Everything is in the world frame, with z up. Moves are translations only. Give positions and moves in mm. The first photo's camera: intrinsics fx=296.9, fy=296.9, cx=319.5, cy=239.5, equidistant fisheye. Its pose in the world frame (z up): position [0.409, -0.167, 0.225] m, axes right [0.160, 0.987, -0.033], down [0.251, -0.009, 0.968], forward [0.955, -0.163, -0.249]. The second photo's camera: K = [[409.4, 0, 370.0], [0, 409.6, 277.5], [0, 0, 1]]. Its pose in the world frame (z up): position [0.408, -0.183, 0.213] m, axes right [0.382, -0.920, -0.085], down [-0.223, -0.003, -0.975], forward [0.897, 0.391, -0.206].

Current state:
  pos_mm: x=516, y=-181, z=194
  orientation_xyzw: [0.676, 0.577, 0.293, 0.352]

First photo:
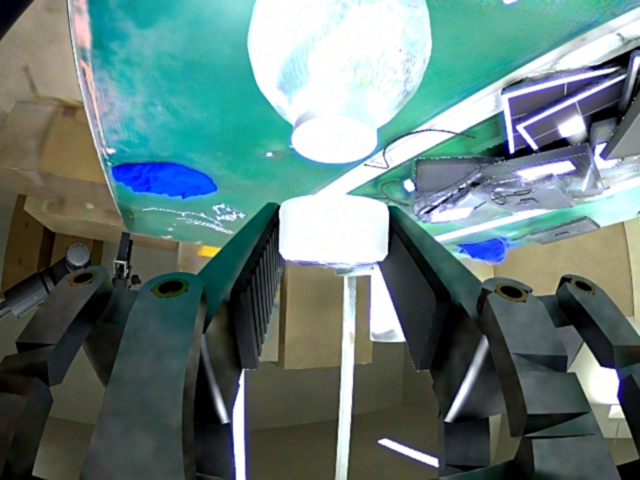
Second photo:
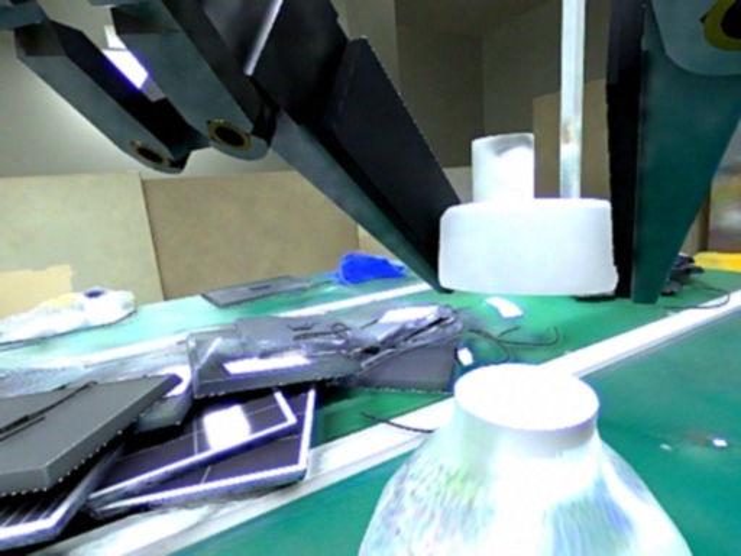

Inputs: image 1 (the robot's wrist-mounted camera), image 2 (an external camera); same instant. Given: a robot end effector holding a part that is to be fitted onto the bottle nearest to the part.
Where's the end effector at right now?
x=516, y=-181, z=194
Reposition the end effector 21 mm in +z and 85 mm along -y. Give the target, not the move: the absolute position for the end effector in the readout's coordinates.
x=516, y=-266, z=215
